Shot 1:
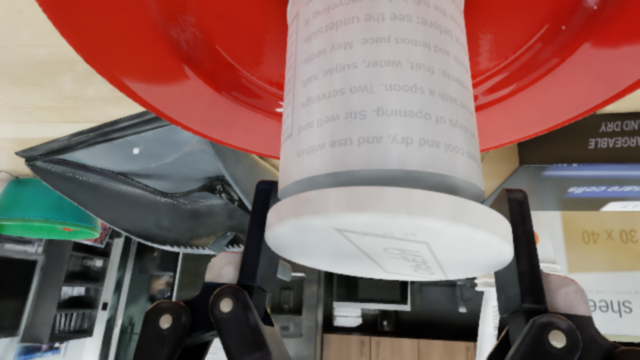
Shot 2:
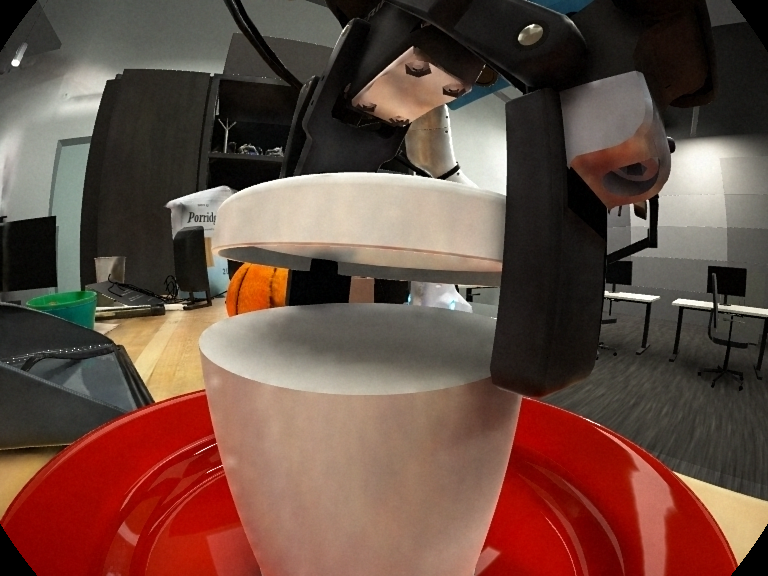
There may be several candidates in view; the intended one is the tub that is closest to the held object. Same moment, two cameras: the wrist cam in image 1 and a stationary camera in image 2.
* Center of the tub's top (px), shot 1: (376, 202)
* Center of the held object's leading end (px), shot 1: (382, 232)
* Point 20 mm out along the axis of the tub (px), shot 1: (377, 257)
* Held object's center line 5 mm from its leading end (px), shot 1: (381, 246)
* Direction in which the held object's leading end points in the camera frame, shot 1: [0.11, -0.90, 0.41]
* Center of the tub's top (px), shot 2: (363, 325)
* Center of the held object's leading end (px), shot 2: (390, 273)
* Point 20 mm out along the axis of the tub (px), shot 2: (364, 238)
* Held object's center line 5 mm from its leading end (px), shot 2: (392, 252)
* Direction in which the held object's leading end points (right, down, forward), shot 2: [-0.09, 1.00, -0.02]
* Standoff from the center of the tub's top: 12.0 mm
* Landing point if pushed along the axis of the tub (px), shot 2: (389, 324)
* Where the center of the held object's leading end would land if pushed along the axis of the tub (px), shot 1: (381, 198)
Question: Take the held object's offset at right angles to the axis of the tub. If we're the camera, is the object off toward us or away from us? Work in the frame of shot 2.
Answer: away from us
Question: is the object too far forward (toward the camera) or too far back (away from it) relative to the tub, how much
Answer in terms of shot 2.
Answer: too far back, 1.9 mm
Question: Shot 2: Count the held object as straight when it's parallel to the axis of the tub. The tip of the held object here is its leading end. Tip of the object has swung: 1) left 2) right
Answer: 1
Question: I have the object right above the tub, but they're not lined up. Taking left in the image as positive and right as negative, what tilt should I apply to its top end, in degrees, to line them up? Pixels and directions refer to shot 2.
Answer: 4°
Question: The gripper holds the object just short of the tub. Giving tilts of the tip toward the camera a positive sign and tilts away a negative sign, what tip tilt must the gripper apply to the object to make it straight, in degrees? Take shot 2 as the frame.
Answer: -7°
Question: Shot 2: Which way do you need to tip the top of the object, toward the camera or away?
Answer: toward
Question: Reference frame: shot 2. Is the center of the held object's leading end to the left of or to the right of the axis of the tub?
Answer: Right
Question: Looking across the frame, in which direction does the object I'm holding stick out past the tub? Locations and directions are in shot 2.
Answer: To the right.
